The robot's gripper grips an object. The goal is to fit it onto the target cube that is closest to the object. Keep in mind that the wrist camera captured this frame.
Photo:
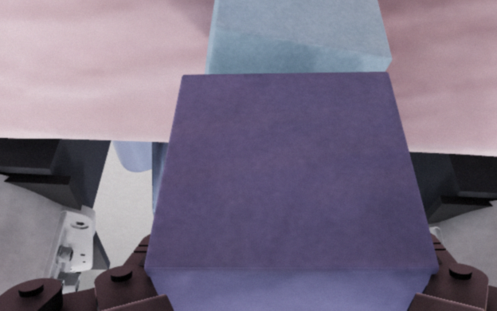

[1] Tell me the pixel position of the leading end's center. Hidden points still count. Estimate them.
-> [285, 138]

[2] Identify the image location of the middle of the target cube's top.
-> [285, 103]

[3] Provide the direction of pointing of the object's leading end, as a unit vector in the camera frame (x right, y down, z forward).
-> [0.00, -0.73, 0.69]

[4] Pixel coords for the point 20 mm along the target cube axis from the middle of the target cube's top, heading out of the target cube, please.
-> [286, 141]

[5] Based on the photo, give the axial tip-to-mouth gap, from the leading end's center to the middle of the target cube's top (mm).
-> 18.7

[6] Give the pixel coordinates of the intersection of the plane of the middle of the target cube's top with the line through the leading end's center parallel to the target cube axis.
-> [284, 103]

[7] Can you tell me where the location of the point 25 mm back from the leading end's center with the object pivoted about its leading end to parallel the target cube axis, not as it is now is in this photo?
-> [287, 194]

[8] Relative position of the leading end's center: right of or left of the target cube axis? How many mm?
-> 0.3 mm left

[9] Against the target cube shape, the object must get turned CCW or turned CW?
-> CW

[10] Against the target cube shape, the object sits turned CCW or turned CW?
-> CCW

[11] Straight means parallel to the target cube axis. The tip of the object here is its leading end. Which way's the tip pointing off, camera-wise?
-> Away from the camera.

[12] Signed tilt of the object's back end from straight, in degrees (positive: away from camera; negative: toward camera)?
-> -5°

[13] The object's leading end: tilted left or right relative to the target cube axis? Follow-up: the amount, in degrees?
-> 1° right
